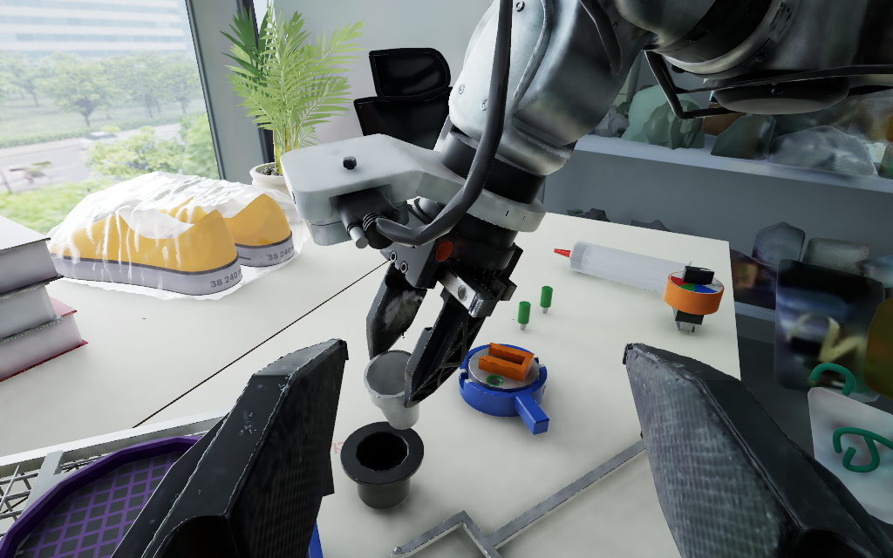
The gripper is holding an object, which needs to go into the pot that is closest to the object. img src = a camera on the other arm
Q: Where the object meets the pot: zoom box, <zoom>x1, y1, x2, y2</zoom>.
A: <zoom>320, 290, 510, 480</zoom>
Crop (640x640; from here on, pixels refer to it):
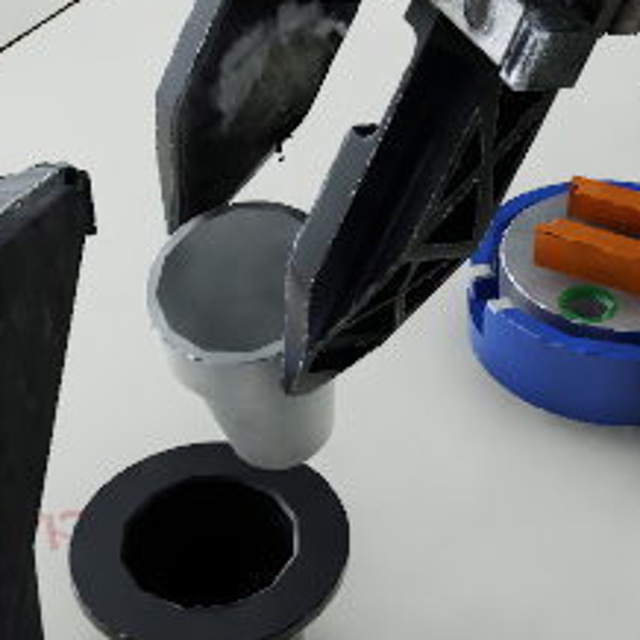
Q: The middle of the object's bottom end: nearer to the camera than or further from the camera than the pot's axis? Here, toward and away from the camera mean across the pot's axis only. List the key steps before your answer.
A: Bottom at [281, 420], pot at [210, 538]
Gap along the axis ≈ 13.2 mm
Pushed straight in, it lands at [282, 475]
Its miss has a component of 57.5 px further from the camera
Scale that way ≈ 4.01 px/mm
Offset = 57.5 / 4.01 = 14.3 mm
Answer: Further
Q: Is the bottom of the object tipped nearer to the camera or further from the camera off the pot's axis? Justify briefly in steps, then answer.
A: Bottom at [281, 420]
30 mm back along its center line: [256, 326]
If it were straight, that would be at [278, 288]
The difference has a component of 30.3 px nearer to the camera
At about 3.61 px/mm, that's 30.3 / 3.61 = 8.4 mm
Its tail end leans asin(8.4 / 30) = 16° that way, so its bottom points further from the camera
Answer: Further
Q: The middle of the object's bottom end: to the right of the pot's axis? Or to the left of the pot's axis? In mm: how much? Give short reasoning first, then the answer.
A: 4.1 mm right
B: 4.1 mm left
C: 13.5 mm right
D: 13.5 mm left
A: Bottom at [281, 420], pot at [210, 538]
Gap along the axis ≈ 13.2 mm
Pushed straight in, it lands at [282, 475]
Its miss has a component of 74.4 px to the right
Scale that way ≈ 5.51 px/mm
Offset = 74.4 / 5.51 = 13.5 mm
Answer: C
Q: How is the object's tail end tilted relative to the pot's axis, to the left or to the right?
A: Left
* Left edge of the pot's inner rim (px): [123, 544]
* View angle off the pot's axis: 45°
